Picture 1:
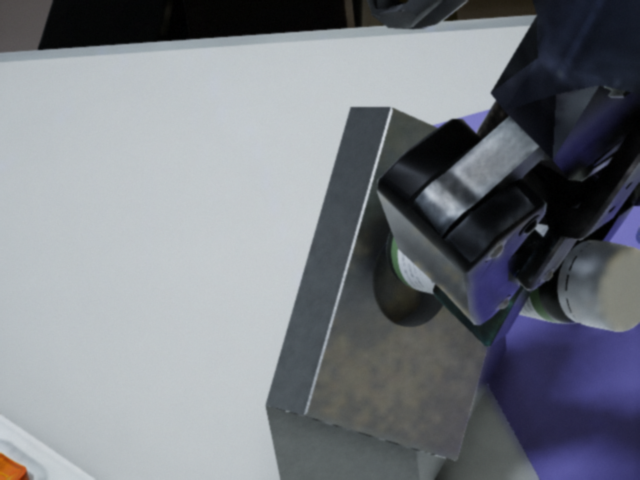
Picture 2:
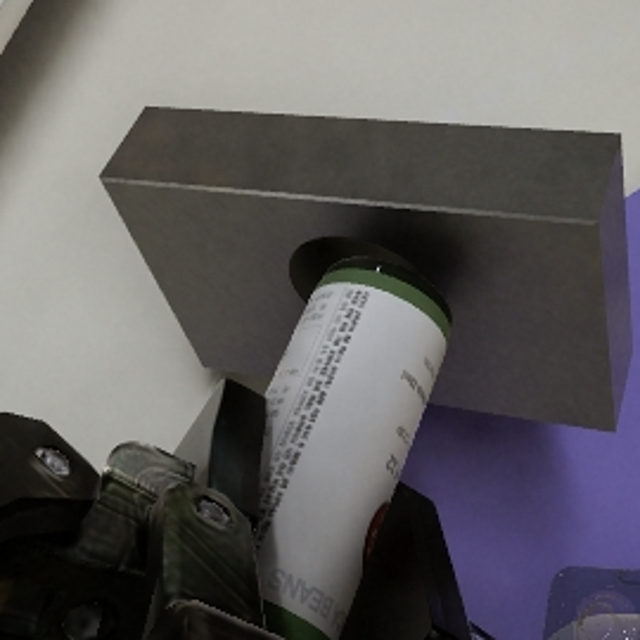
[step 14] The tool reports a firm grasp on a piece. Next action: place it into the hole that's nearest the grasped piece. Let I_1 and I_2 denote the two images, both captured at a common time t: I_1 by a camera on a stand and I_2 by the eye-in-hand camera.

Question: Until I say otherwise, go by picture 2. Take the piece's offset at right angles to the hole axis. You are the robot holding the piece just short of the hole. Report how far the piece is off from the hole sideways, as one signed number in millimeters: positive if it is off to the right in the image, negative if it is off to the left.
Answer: +5 mm

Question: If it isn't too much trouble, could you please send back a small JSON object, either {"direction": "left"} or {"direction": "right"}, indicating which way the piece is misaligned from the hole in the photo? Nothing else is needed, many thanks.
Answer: {"direction": "right"}

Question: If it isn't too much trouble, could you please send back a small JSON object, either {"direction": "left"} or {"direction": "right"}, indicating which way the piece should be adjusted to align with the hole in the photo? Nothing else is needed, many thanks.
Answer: {"direction": "left"}

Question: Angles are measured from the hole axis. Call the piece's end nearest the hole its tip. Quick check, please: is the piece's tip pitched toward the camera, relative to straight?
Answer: Yes

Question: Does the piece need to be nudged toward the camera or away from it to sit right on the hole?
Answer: Away from it

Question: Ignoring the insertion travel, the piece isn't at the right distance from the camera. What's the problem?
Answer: It's too close to the camera.

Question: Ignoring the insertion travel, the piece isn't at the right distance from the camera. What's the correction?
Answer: Move it farther from the camera.
